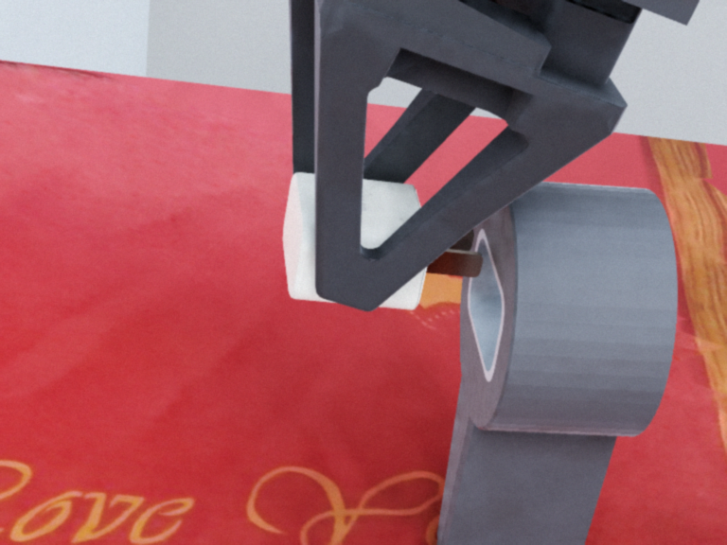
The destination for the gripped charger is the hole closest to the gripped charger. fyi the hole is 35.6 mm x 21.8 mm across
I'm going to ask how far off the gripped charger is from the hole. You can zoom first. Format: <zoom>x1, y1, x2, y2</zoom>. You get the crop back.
<zoom>180, 0, 630, 450</zoom>
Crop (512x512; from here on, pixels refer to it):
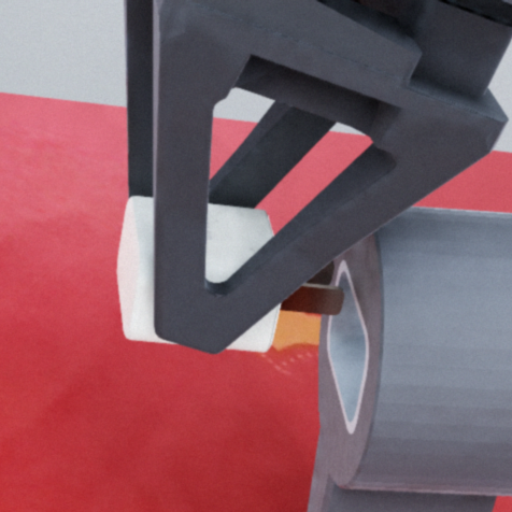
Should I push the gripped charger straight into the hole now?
No. Tilt the gripped charger's tail end 2° toward the bottom of the picture and 2° away from the viewer, pivoting on its leading end. Move the gripped charger 12 mm toward the bottom of the picture and 2 mm away from the viewer. Then push it straight in.
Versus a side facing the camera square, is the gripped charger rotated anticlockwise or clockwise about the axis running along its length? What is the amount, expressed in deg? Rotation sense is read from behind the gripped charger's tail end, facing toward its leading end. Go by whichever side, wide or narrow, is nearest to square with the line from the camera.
clockwise, 28°
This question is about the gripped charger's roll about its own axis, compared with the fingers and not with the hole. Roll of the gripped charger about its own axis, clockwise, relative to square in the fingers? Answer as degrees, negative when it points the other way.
+1
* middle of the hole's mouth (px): (346, 345)
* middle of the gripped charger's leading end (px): (337, 287)
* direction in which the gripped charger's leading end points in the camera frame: [0.98, 0.10, 0.17]
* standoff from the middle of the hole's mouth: 3 mm
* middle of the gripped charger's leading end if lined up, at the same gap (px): (332, 344)
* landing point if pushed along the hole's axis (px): (352, 287)
